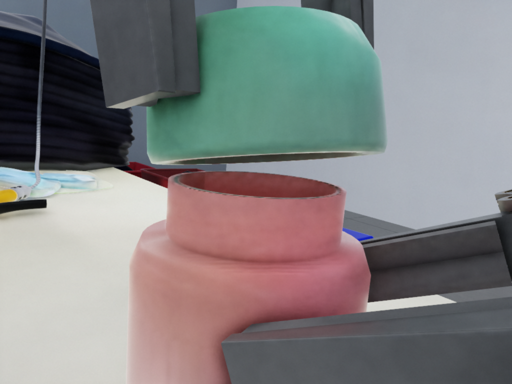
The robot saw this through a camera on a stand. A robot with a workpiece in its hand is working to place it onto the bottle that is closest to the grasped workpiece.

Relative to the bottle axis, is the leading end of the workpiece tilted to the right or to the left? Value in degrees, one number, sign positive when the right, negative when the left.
7
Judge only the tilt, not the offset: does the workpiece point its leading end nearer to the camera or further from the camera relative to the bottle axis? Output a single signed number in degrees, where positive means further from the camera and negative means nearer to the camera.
-7
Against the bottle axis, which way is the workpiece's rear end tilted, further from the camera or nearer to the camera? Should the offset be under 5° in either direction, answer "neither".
Further
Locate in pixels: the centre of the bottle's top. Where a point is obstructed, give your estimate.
(258, 182)
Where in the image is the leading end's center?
(268, 158)
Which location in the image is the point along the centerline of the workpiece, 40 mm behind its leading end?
(262, 28)
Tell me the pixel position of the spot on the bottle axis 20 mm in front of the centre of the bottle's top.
(263, 119)
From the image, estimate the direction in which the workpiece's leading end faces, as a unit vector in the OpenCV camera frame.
[0.05, 1.00, 0.04]
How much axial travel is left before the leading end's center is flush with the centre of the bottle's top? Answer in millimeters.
8.0 mm
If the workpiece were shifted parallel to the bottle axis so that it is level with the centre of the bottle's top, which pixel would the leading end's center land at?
(266, 184)
